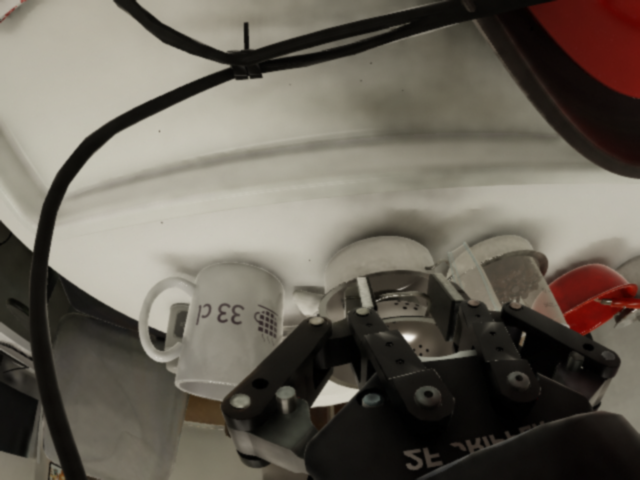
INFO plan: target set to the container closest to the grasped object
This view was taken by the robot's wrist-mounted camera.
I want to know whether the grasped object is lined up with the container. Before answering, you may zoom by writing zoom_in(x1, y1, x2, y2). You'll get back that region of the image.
zoom_in(320, 220, 510, 410)
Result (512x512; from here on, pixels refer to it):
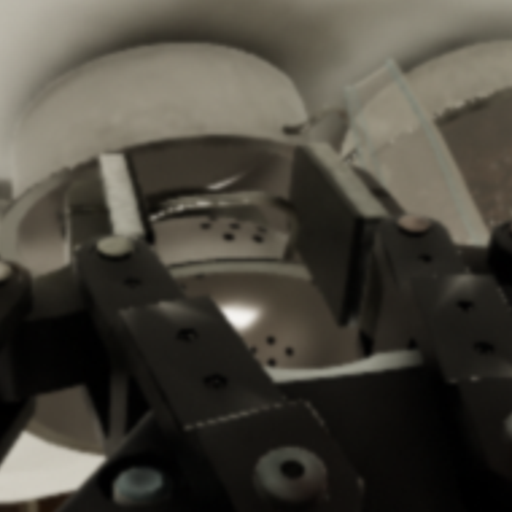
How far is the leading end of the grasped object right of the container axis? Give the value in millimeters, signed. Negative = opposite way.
-0.8
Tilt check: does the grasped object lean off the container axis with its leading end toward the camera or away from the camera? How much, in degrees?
Away, 11.4°
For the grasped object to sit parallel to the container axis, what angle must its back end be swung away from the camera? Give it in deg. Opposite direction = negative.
11.4
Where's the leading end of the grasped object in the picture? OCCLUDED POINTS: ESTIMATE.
(173, 253)
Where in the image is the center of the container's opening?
(173, 236)
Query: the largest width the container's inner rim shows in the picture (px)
318 px
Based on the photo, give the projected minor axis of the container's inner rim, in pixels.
143 px
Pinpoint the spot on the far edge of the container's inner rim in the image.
(181, 295)
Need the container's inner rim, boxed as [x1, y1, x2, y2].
[13, 148, 328, 298]
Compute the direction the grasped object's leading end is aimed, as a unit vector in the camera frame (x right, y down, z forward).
[0.02, -0.63, 0.78]
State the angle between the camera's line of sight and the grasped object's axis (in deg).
53.7°
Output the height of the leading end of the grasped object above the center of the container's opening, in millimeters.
5.6 mm
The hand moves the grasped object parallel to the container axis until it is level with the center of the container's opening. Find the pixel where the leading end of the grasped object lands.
(170, 236)
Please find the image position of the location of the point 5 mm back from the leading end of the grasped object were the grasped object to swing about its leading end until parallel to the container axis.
(175, 269)
